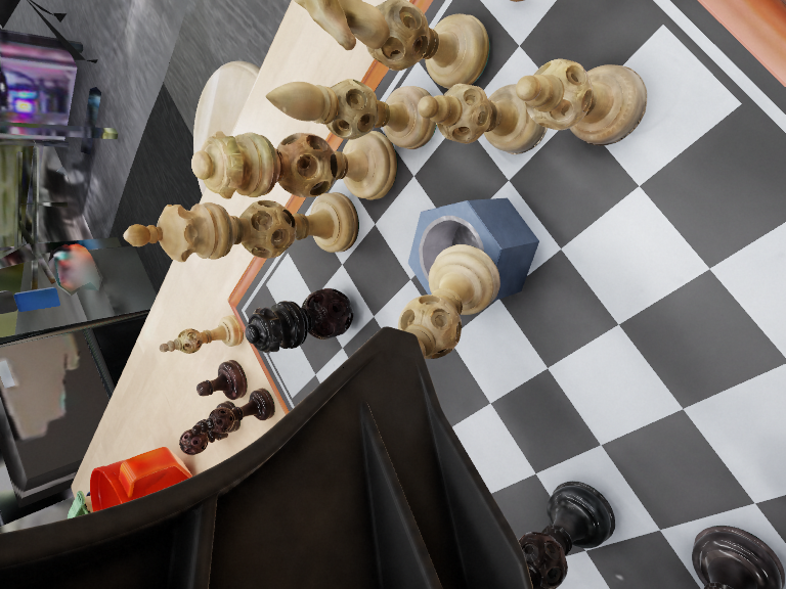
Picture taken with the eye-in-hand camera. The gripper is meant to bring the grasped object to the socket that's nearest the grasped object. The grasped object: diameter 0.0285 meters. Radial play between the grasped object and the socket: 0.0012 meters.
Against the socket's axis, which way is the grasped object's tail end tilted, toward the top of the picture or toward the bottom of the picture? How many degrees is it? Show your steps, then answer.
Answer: Leading end at (466, 277)
50 mm back along its center line: (418, 337)
If it were straight, that would be at (381, 299)
The difference has a component of 44.4 px toward the bottom of the picture
At about 3.02 px/mm, that's 44.4 / 3.02 = 14.7 mm
Its tail end leans asin(14.7 / 50) = 17° that way, so its leading end points toward the top of the picture
=> 17° down

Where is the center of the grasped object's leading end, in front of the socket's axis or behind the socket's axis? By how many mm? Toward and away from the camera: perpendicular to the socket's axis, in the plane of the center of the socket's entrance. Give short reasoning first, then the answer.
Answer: Leading end at (466, 277), socket at (450, 256)
Gap along the axis ≈ 6.7 mm
Pushed straight in, it lands at (475, 274)
Its miss has a component of 20.4 px toward the viewer
Scale that way ≈ 1.95 px/mm
Offset = 20.4 / 1.95 = 10.5 mm
=> 10.5 mm in front

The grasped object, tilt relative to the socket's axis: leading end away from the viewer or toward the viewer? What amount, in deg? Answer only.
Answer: 11° away

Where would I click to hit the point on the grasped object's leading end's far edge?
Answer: (436, 285)

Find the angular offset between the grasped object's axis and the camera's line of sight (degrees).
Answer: 30
